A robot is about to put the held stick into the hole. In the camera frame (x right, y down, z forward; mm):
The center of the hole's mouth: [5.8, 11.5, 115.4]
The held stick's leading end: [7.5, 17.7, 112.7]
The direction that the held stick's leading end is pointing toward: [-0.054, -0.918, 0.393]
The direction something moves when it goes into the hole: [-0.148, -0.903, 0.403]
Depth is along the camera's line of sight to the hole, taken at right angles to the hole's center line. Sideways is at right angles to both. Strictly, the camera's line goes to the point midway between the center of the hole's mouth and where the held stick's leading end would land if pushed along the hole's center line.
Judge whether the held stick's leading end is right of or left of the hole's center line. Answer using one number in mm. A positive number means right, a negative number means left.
1
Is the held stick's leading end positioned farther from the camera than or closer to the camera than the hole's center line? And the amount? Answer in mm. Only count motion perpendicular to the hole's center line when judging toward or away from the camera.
0 mm
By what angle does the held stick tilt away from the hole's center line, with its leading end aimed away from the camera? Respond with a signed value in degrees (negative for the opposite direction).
0
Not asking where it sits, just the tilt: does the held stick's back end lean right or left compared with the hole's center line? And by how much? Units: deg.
6 degrees left
